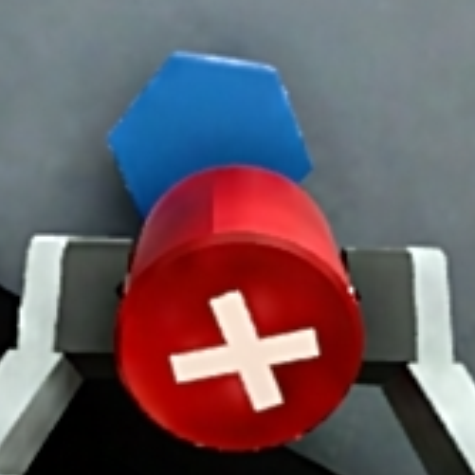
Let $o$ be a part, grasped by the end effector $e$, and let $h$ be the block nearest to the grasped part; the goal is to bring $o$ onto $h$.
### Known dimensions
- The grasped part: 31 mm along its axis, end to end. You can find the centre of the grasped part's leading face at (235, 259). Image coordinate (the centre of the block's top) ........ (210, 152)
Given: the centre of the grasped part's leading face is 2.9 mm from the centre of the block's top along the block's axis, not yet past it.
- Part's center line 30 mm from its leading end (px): (239, 350)
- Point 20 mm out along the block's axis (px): (211, 175)
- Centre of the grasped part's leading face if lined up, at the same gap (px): (210, 155)
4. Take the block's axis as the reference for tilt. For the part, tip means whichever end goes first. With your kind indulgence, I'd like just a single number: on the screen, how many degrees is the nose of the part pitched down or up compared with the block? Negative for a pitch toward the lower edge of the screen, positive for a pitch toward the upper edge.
+5.3°
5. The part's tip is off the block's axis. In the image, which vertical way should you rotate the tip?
Down
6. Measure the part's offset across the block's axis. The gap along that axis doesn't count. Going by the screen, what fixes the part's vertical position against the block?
Bring it higher
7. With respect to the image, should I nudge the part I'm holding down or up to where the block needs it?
up
